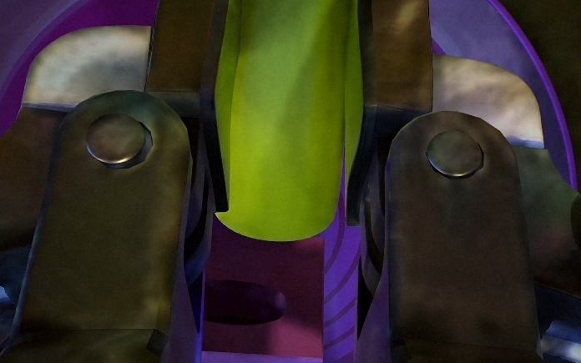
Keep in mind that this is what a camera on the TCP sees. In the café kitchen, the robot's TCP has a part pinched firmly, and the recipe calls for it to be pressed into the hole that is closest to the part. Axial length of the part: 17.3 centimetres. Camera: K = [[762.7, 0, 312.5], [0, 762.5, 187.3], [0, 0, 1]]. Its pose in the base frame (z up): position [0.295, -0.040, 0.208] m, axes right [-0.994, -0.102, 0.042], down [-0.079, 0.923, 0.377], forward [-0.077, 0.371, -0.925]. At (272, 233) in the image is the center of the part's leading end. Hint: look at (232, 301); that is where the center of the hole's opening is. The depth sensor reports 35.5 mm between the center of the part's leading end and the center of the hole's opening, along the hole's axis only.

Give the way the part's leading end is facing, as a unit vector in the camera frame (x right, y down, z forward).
[-0.09, 0.58, 0.81]
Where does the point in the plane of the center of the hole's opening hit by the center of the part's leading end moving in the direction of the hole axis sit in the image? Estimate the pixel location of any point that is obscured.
(263, 313)
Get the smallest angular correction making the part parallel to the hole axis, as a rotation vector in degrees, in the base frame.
[0, 0, 0]
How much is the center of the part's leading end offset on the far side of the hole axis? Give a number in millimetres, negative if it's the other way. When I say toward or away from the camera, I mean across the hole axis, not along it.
-2
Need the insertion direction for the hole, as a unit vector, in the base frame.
[-0.01, 0.84, -0.54]
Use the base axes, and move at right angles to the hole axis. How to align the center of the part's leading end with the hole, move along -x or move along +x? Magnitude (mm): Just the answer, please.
+x, 7 mm
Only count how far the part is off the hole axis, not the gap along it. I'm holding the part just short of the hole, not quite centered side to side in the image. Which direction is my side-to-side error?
Rightward.
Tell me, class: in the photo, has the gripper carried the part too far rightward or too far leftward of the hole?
It has carried it too far rightward.
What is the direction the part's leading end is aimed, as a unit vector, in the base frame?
[-0.01, 0.84, -0.54]
